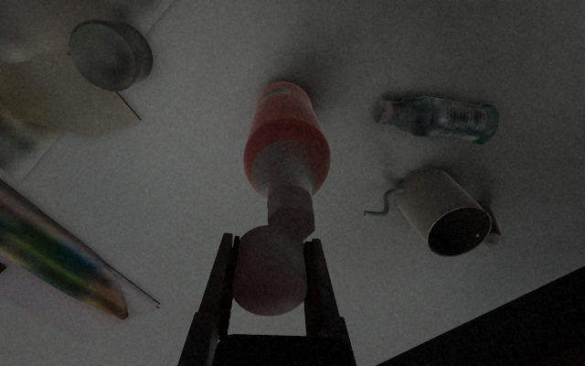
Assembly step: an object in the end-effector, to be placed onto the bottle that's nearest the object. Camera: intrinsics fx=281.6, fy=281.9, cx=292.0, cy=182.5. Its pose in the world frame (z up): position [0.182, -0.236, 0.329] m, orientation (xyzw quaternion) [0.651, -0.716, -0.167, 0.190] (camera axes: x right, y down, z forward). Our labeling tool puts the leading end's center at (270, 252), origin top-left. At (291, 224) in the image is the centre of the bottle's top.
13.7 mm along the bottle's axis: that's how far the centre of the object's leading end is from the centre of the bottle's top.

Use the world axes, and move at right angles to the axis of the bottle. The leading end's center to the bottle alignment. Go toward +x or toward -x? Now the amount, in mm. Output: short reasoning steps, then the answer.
Move to the right ≈ 10.3 mm, along [-0.07, -1.00, 0.00]
Move further from the camera ≈ -4.8 mm, along [-1.00, 0.07, 0.00]
x: 10.3 × -0.07 + -4.8 × -1.0 = 4.1 mm
=> +x, 4.1 mm

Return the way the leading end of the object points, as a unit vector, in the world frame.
[-0.01, 0.00, -1.00]

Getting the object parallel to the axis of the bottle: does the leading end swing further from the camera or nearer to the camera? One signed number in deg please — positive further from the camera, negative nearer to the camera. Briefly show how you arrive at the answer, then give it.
Leading end at (270, 252)
20 mm back along its center line: (270, 287)
If it were straight, that would be at (270, 288)
The difference has a component of 0.2 px nearer to the camera
At about 1.75 px/mm, that's 0.2 / 1.75 = 0.1 mm
Its rear end leans asin(0.1 / 20) = 0° that way
=> 0

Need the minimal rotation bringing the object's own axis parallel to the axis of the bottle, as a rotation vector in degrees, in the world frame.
[0, 0, 0]

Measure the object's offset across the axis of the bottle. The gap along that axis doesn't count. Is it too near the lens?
No

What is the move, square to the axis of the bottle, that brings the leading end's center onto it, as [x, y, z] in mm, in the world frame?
[4.0, -10.6, 0.0]
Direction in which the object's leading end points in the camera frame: [-0.05, -0.48, 0.87]
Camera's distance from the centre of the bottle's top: 14.1 cm
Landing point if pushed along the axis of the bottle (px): (271, 233)
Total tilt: 0°
